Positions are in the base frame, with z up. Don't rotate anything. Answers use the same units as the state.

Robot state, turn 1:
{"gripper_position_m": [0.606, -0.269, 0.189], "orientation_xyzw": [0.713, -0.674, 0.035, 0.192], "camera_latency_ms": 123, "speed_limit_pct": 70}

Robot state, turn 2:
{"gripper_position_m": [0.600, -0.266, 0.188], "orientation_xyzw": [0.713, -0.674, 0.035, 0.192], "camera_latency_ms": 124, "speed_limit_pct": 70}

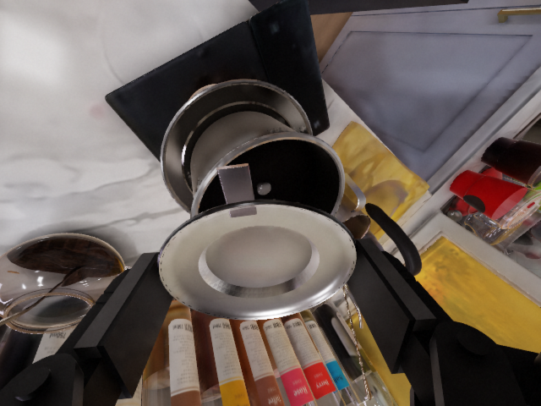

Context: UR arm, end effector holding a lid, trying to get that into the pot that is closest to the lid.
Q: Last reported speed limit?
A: 70%

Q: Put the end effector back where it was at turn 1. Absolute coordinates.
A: [0.606, -0.269, 0.189]

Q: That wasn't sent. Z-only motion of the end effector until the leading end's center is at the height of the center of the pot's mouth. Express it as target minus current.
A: [0.000, 0.000, -0.016]
